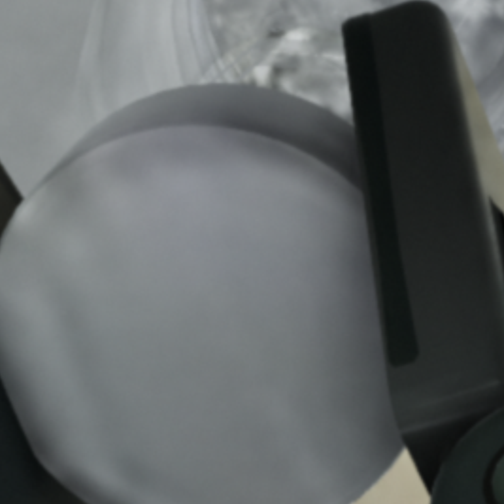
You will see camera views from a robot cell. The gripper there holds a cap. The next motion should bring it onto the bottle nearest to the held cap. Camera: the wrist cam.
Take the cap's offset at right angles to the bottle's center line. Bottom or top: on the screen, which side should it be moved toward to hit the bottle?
top
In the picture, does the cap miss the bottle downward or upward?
It misses downward in the picture.
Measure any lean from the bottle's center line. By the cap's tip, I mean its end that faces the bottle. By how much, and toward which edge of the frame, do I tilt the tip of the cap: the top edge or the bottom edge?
3° toward the bottom edge
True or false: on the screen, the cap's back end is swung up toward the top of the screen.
False
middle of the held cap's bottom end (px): (232, 283)
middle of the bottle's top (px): (296, 179)
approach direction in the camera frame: [0.06, -0.27, 0.96]
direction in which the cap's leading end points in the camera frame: [0.08, -0.32, 0.94]
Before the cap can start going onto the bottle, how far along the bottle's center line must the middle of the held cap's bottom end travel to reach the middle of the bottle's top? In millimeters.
Unclear when looking along the axis: probably 23 to 39 mm. A look from the side would settle it.
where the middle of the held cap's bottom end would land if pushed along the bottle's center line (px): (275, 186)
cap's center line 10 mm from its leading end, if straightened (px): (213, 327)
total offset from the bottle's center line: 2.0 mm
